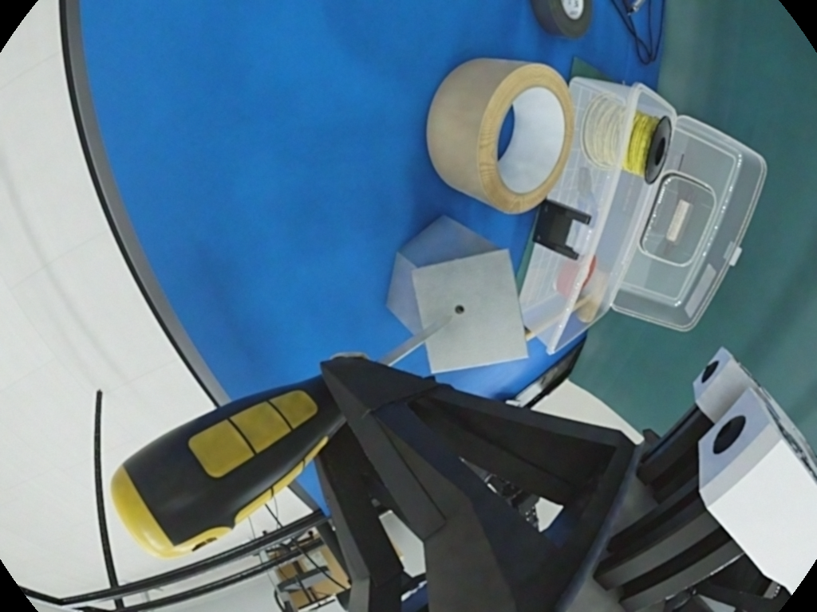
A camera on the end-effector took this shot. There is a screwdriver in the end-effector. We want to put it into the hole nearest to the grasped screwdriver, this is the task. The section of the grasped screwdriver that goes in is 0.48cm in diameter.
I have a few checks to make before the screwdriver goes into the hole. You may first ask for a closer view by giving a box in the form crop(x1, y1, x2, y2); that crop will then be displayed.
crop(410, 250, 510, 350)
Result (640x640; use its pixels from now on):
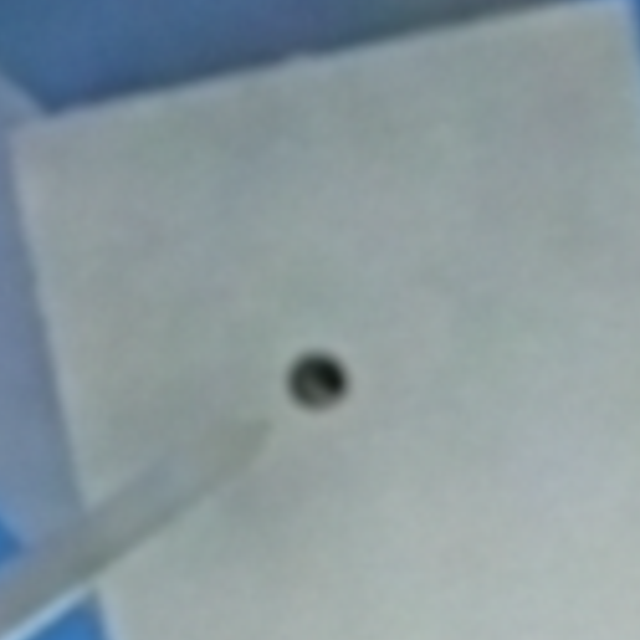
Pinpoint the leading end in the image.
(266,424)
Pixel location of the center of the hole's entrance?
(317,381)
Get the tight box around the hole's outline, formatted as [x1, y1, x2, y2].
[287, 350, 347, 411]
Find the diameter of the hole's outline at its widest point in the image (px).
61 px
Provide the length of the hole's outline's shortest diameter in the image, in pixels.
60 px
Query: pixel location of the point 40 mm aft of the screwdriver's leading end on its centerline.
(37,585)
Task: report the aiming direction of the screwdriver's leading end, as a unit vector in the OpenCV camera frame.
[0.50, -0.25, 0.83]
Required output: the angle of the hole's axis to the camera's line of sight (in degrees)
9°
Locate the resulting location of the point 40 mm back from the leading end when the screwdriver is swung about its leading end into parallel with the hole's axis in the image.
(175,485)
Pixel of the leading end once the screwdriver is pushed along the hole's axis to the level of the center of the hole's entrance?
(298,403)
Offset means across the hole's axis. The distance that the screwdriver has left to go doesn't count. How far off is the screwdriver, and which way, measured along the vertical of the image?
2.1 mm toward the bottom
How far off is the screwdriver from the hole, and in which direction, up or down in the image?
2.1 mm down
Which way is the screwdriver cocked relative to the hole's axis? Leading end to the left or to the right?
Right
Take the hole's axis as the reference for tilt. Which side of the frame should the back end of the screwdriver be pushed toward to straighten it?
Right
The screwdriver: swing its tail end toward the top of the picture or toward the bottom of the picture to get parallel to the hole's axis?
Up
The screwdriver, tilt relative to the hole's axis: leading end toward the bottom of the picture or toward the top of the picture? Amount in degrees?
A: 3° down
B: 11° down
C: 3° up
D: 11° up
D
